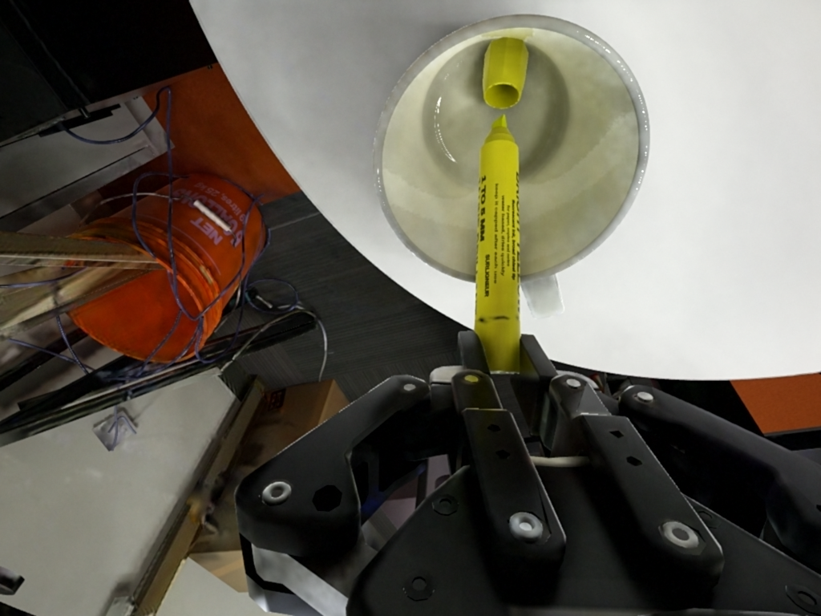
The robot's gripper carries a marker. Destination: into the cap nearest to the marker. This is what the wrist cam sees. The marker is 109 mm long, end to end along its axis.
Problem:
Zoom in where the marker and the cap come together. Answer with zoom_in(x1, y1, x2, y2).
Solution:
zoom_in(450, 60, 570, 180)
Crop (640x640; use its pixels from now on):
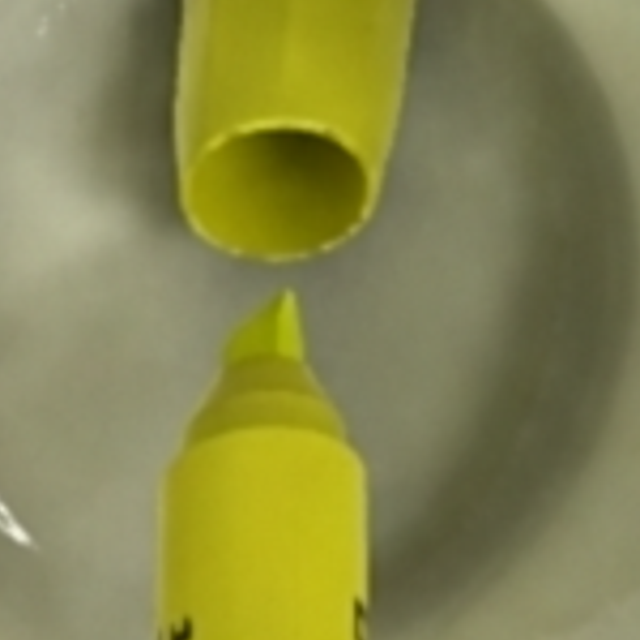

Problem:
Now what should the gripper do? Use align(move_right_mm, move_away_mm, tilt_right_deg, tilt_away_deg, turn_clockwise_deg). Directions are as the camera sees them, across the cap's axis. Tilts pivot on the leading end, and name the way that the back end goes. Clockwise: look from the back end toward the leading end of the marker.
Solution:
align(-0.2, 2.0, -5, -4, 0)
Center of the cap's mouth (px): (277, 193)
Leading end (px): (269, 299)
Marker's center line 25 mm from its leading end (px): (266, 588)
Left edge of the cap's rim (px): (187, 191)
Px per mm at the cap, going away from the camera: 8.9
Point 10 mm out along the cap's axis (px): (266, 298)
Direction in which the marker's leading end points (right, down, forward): [0.05, -0.98, 0.18]
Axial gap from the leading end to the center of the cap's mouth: 12 mm
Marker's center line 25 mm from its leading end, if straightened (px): (239, 576)
